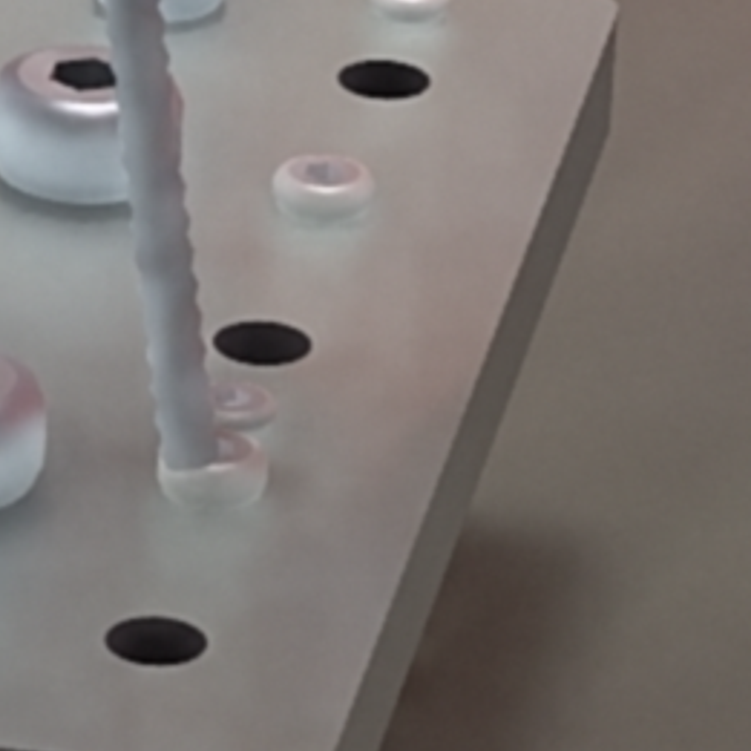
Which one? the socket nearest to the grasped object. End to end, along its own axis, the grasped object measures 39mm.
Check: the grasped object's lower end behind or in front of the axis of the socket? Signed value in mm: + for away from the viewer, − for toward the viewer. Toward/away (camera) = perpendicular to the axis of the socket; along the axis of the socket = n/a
-1.3
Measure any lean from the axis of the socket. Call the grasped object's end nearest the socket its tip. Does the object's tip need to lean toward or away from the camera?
It needs to lean away from the camera.
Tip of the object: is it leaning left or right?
Right.
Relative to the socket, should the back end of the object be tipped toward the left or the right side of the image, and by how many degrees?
Toward the right side, 10 degrees
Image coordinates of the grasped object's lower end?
(190, 465)
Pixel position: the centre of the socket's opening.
(156, 641)
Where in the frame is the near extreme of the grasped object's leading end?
(189, 471)
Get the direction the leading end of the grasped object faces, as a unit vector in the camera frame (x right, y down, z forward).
[0.12, 0.98, 0.14]
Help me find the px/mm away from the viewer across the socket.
8.2
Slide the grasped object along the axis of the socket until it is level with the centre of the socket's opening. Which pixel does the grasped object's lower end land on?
(181, 653)
